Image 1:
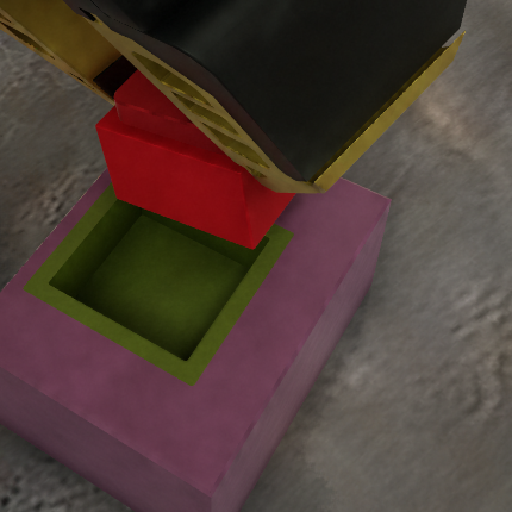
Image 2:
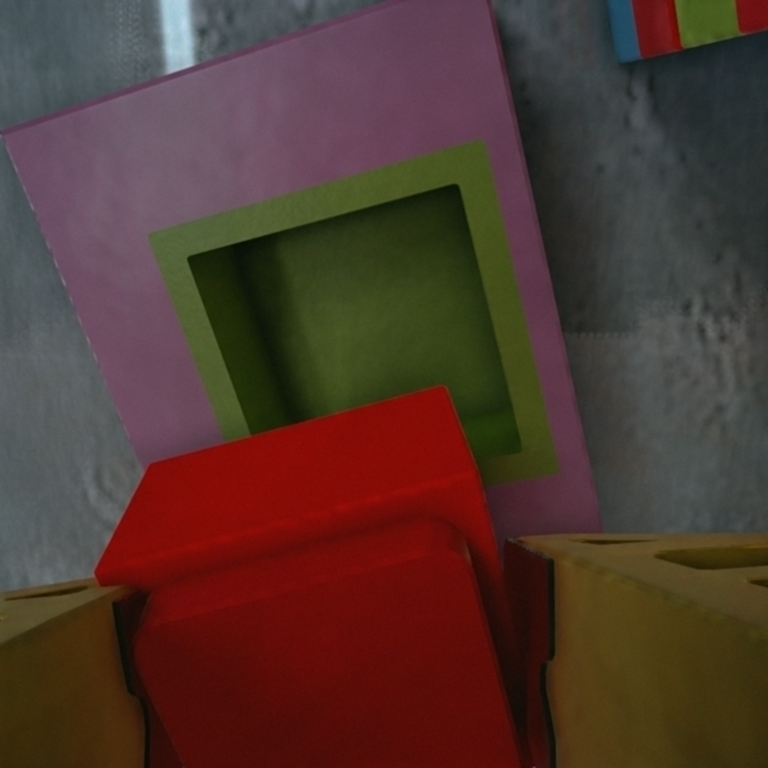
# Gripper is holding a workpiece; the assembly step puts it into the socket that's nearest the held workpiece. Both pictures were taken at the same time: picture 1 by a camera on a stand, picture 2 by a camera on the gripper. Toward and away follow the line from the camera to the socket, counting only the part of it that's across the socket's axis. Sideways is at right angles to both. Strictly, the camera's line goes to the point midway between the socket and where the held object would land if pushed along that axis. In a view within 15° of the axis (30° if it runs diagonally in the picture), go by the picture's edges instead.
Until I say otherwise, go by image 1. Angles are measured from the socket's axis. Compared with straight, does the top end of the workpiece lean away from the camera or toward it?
away
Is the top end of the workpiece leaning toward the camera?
No
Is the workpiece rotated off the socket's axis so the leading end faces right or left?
right
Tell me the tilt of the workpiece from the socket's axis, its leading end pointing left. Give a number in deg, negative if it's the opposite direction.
-8.0
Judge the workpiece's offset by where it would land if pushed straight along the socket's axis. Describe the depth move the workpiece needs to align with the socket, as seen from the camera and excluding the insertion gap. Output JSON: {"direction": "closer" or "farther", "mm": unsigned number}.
{"direction": "closer", "mm": 11.9}
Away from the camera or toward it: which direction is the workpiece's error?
Away from the camera.
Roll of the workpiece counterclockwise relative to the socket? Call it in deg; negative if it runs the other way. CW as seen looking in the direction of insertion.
-1.0
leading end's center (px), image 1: (225, 170)
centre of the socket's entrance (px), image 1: (160, 260)
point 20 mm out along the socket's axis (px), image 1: (155, 200)
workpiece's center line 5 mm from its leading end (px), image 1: (221, 151)
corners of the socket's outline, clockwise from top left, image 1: (137, 174), (270, 238), (186, 361), (47, 283)
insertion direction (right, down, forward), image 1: [0.05, 0.65, 0.75]
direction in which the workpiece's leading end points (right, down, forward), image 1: [0.19, 0.75, 0.64]
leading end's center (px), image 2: (338, 551)
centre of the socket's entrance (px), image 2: (357, 355)
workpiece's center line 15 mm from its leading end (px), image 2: (338, 643)
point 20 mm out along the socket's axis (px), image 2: (319, 425)
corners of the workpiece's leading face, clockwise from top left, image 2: (147, 463), (445, 383), (507, 629), (245, 696)
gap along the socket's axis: 13.6 mm
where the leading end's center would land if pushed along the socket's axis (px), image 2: (359, 490)
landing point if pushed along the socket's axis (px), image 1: (224, 211)
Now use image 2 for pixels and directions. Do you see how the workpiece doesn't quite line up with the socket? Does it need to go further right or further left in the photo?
It needs to go further left.
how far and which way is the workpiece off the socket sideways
6.7 mm right
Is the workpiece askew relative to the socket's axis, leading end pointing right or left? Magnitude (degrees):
10.5 deg left
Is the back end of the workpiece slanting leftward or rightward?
It slants rightward.
